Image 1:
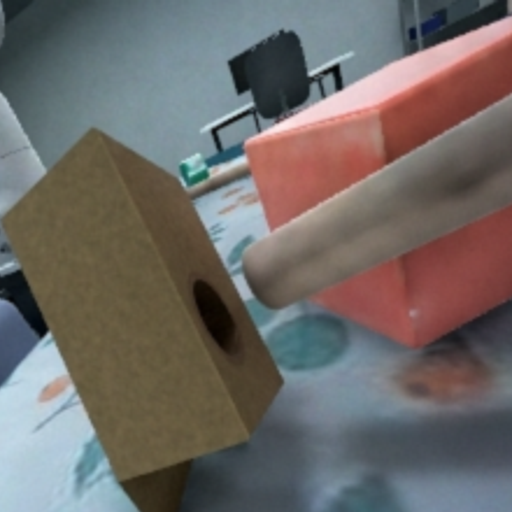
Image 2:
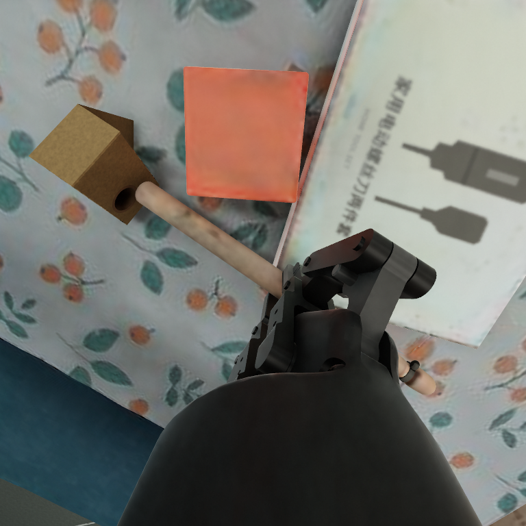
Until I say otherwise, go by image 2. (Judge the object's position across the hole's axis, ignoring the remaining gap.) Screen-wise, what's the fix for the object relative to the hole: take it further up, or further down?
Take it further down on the screen.
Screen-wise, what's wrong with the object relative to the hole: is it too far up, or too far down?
It's too far up on the screen.
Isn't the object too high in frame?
Yes
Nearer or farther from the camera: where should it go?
farther
